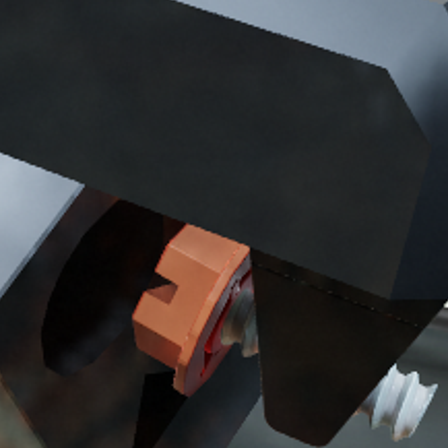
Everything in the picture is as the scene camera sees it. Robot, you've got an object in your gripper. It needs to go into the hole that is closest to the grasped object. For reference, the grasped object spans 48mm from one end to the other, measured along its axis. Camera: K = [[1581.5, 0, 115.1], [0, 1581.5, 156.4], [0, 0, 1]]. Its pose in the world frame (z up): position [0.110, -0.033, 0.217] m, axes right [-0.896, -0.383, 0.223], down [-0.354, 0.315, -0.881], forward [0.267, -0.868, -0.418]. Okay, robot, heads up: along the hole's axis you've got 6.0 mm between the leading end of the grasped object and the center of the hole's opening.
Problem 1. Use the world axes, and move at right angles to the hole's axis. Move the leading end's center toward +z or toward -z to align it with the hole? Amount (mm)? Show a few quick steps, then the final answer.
Move toward the bottom of the picture ≈ 6.6 mm, along [0.10, 0.51, -0.85]
Move away from the viewer ≈ -8.4 mm, along [-0.17, -0.84, -0.52]
z: 6.6 × -0.85 + -8.4 × -0.52 = -1.2 mm
Answer: -z, 1.2 mm
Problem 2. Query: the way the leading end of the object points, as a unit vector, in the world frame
[0.99, -0.06, 0.09]
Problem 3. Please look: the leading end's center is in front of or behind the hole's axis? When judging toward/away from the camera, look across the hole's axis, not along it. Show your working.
Leading end at [169, 275], hole at [105, 284]
Gap along the axis ≈ 6.0 mm
Pushed straight in, it lands at [140, 259]
Its miss has a component of 19.6 px away from the viewer
Scale that way ≈ 2.34 px/mm
Offset = 19.6 / 2.34 = 8.4 mm
Answer: behind
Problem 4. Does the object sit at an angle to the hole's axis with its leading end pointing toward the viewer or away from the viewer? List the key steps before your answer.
If it were straight, the object would be seen about 68° from end-on
It's seen about 77° from end-on
Its tail end leans 77 - 68 = 9° away from the viewer, so its leading end points toward the viewer
Answer: toward
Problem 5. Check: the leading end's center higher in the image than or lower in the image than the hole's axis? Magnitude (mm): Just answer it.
higher, 6.6 mm
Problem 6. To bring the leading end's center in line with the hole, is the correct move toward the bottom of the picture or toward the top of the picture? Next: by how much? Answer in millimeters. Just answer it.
down, 6.6 mm
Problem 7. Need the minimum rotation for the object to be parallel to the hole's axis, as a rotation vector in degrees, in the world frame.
[1, 5, -8]
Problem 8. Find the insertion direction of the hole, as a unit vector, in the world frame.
[0.98, -0.20, 0.00]
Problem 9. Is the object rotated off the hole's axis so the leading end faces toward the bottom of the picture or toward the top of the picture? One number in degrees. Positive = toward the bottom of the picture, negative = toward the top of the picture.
-1
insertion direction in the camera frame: [-0.80, -0.41, 0.43]
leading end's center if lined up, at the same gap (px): [134, 300]
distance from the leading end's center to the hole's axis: 10.6 mm
